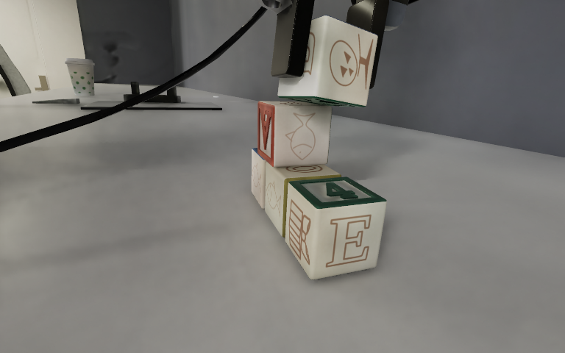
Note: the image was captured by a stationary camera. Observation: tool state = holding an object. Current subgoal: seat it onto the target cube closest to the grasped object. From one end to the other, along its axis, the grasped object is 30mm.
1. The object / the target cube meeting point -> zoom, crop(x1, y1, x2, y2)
crop(220, 0, 440, 220)
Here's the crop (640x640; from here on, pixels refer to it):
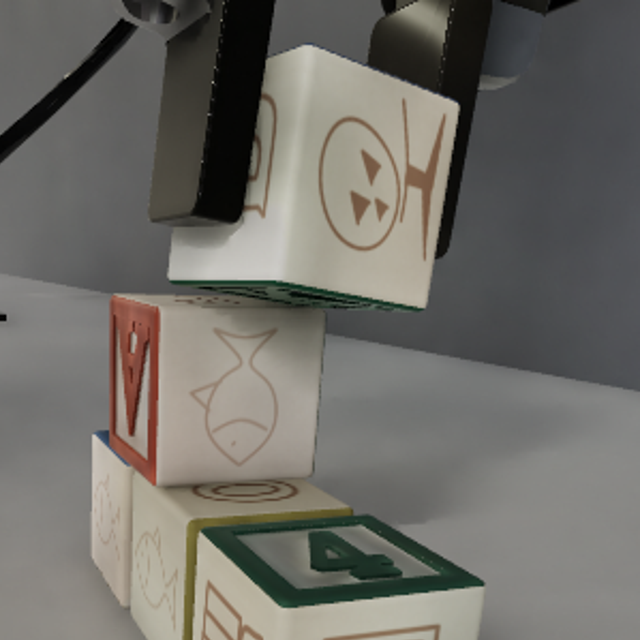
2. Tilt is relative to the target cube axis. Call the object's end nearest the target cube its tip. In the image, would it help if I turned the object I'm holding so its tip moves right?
Yes
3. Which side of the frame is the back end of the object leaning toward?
Right
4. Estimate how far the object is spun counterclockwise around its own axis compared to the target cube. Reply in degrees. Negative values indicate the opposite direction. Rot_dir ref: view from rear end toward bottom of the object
12
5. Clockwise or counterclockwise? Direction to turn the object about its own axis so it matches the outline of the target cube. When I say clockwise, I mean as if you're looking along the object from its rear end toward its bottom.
clockwise
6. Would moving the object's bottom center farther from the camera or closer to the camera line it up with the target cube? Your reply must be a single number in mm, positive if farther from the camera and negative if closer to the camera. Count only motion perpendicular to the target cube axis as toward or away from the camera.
-2.0
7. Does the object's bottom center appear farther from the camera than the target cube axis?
yes
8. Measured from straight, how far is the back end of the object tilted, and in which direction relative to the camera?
7°, away from the camera
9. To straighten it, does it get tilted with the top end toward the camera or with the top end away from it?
Top toward
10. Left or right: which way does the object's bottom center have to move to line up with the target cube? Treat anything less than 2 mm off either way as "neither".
left
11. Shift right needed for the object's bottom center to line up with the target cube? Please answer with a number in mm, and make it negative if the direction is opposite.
-3.5
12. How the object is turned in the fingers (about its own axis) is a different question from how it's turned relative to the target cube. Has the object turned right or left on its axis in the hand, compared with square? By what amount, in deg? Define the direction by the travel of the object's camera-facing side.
right, 11°
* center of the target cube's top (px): (255, 498)
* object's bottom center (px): (292, 298)
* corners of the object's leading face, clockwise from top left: (163, 283), (275, 284), (428, 313), (304, 308)
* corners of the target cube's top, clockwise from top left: (156, 490), (312, 480), (358, 506), (188, 519)
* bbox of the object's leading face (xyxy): [163, 283, 428, 313]
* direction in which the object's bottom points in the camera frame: [-0.12, 0.97, 0.19]
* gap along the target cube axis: 32.6 mm
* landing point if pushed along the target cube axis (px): (277, 496)
